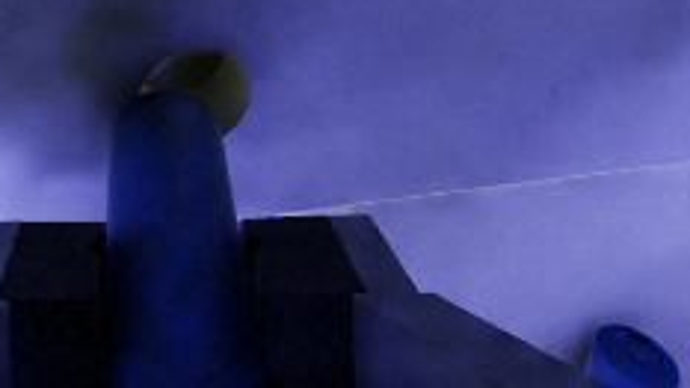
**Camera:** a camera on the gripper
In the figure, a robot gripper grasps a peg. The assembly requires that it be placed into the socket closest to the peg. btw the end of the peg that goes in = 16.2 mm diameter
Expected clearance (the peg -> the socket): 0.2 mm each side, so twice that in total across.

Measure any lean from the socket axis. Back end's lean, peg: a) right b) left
b

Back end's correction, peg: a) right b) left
a

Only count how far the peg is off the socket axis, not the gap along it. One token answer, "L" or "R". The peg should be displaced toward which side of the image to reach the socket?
R

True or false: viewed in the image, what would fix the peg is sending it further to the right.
True

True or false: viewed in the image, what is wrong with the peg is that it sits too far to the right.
False

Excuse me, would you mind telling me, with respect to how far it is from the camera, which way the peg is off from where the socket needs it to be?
Too far from the camera

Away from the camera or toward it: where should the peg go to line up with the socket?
Toward it

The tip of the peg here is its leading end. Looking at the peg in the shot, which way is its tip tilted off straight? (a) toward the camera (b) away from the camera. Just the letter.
b

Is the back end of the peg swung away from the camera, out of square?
No
